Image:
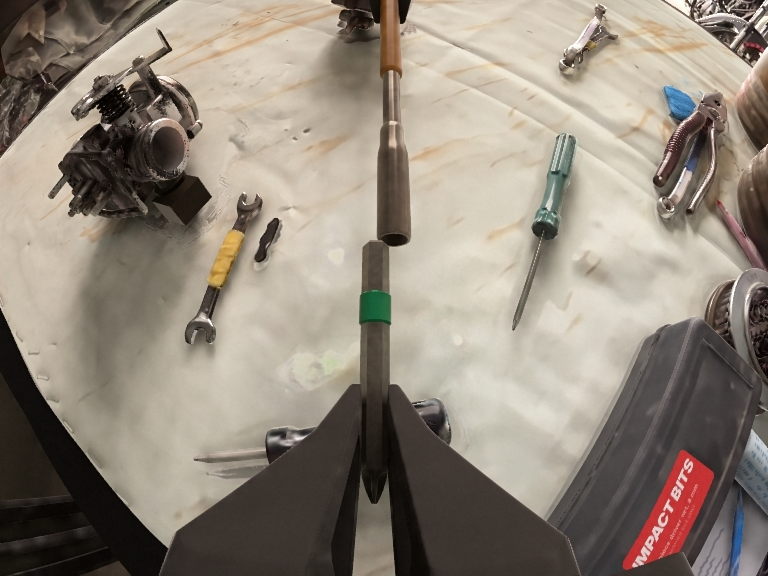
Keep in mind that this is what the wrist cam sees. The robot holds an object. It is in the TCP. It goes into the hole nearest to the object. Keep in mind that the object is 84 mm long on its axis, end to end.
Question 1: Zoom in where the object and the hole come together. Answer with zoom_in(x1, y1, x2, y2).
zoom_in(310, 200, 460, 350)
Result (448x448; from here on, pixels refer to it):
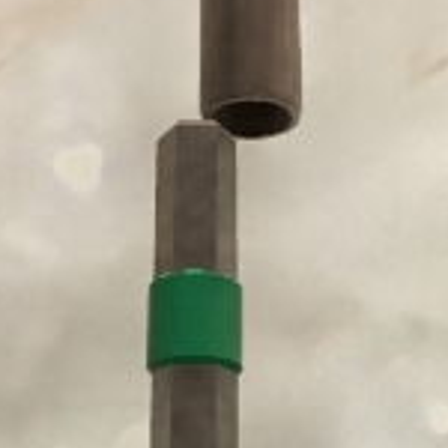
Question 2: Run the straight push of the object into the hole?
Not yet. Tilt the object's back end 2 deg away from the camera, pivoting on its leading end. Move the object 0.63 cm right and 0.21 cm away from the camera. Then guide it straight in.
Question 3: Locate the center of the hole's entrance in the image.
(251, 119)
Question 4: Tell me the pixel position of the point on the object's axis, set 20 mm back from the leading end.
(195, 298)
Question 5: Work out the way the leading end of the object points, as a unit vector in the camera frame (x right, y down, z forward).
[0.00, -0.93, 0.37]
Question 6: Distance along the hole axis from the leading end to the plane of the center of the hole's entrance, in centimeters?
0.30 cm
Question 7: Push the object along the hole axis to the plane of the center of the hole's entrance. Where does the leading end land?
(197, 111)
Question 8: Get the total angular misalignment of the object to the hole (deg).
2
